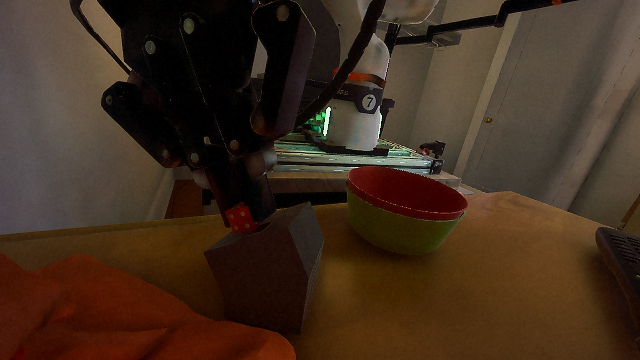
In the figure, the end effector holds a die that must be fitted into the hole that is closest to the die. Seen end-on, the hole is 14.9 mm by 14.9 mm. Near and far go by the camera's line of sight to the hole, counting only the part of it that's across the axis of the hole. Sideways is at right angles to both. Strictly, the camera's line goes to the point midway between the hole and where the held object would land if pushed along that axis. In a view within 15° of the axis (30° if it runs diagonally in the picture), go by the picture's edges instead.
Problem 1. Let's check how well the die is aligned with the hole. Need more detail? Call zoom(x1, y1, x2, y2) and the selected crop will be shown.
zoom(190, 180, 290, 280)
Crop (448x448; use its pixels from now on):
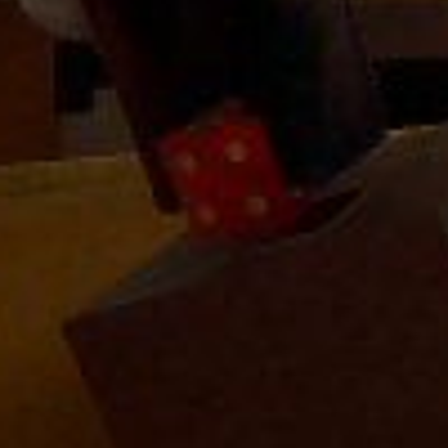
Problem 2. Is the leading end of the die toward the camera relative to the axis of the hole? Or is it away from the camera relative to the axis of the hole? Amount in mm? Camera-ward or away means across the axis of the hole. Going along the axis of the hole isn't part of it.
Hard to tell from this view: probably between 2 mm toward and 10 mm away. I'd look again from closer, or from another side.
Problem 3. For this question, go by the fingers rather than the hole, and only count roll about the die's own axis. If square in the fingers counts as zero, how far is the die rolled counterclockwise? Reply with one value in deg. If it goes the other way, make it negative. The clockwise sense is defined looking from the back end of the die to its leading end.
4
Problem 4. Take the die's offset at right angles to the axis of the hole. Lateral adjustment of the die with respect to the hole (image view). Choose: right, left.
Right
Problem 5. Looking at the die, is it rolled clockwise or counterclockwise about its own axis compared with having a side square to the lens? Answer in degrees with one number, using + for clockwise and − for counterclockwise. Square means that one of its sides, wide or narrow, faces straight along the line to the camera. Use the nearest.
34
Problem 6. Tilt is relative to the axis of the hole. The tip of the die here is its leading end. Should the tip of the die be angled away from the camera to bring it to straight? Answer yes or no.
no
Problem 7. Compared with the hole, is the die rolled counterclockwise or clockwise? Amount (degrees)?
0 degrees
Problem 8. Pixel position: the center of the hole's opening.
(300, 219)
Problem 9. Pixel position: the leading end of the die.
(269, 209)
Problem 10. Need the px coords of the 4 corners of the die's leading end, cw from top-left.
(194, 245), (247, 195), (338, 176), (292, 224)
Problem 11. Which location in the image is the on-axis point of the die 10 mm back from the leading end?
(242, 140)
